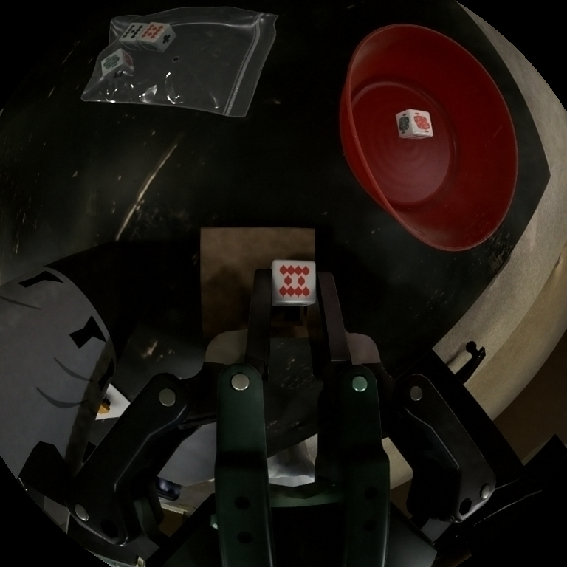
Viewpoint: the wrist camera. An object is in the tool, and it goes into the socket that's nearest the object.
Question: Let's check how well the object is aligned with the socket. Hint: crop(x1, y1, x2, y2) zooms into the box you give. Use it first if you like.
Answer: crop(210, 220, 350, 360)
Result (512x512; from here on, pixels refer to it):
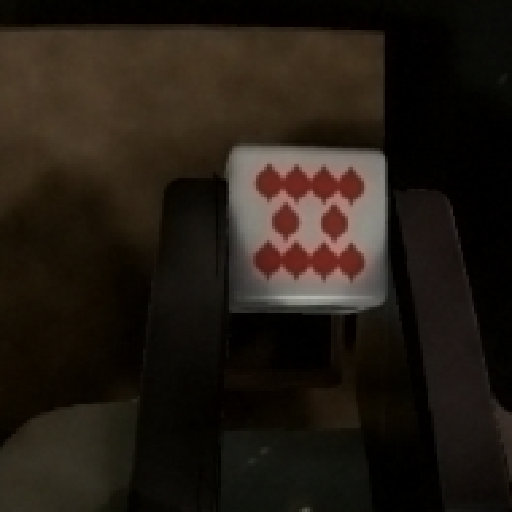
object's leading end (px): (289, 244)
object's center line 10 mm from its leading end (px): (301, 232)
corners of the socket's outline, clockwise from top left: (202, 249), (346, 249), (342, 387), (202, 390)
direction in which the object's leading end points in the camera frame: [-0.11, 0.15, 0.98]

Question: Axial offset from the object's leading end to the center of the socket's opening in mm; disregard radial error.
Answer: Hard to tell from nearly end-on: about 1 to 13 mm. A look from the side would settle it.
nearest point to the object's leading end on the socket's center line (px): (277, 327)
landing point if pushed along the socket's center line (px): (285, 241)
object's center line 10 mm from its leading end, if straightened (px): (300, 255)

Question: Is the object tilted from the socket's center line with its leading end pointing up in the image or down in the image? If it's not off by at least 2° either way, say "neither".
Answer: down

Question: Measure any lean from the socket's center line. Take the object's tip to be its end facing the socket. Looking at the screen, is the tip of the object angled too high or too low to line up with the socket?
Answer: Too low

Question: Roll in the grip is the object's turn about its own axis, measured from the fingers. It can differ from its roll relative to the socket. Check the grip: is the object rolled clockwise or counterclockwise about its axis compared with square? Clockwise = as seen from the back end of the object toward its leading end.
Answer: counterclockwise

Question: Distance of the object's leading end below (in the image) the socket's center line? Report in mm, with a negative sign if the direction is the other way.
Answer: -9.8

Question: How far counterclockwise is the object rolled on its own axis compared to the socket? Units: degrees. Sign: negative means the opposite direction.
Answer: -1

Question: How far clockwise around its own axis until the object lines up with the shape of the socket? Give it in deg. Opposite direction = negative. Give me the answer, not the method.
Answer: -1

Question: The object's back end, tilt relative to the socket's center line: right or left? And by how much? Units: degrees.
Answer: 1° right
